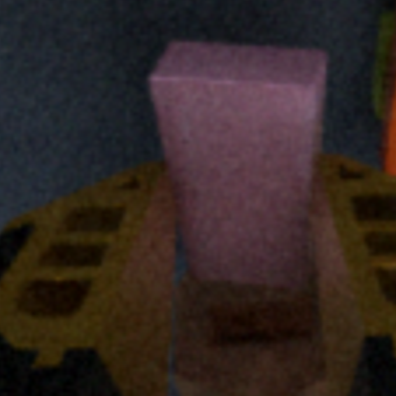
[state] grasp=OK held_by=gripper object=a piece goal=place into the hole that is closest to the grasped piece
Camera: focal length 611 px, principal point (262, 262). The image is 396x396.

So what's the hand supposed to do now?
Turn the piece 12° anticlockwise, as seen from its back end. Then push it straight in.
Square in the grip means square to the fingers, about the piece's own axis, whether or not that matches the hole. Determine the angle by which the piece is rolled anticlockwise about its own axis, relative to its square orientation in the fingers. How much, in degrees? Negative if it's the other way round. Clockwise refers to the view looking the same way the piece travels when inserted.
-9
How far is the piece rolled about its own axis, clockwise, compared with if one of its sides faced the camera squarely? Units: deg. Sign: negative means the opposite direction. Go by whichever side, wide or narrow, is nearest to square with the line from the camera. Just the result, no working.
+12
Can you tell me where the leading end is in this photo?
(252, 267)
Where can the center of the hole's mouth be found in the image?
(260, 322)
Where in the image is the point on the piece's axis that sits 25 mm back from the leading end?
(248, 202)
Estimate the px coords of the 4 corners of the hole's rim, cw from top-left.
(205, 306), (311, 298), (316, 338), (205, 346)
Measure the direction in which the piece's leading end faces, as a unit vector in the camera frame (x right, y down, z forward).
[0.03, 0.61, 0.79]
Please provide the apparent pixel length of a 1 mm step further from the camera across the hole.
2.9
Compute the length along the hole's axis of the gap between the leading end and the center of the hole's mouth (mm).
27.0
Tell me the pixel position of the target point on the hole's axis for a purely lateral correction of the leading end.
(254, 268)
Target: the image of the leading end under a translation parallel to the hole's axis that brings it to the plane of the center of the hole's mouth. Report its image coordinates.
(259, 321)
